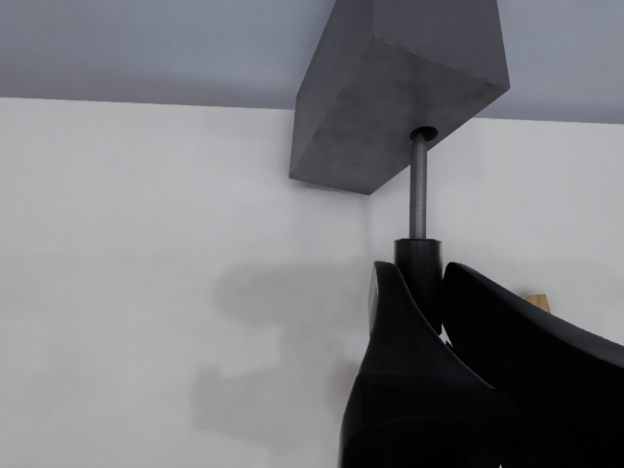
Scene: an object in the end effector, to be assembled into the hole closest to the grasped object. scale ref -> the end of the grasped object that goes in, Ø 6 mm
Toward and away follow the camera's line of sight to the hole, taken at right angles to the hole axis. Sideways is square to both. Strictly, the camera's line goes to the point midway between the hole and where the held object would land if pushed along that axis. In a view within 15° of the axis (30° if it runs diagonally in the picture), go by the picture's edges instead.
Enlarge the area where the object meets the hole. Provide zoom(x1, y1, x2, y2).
zoom(330, 70, 470, 210)
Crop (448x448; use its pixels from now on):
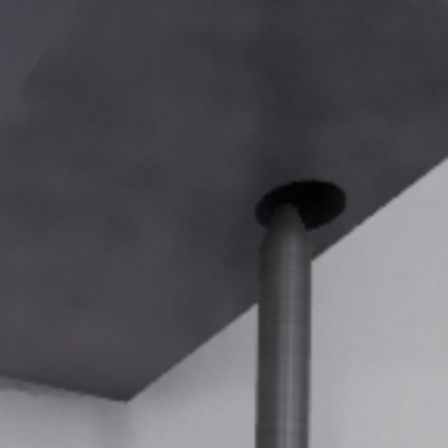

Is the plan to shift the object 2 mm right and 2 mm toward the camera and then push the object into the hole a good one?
Not yet. That move goes the wrong way. Swing the object's rear end 3° right and 13° toward the camera, pivoting on its leading end. Shift the object 2 mm right and 2 mm away from the camera. Then slide it straight in.
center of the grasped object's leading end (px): (286, 205)
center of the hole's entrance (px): (300, 207)
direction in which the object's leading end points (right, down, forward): [0.04, -1.00, 0.07]
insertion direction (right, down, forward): [0.06, -0.95, 0.29]
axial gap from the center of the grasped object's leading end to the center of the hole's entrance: 1 mm
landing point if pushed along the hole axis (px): (285, 200)
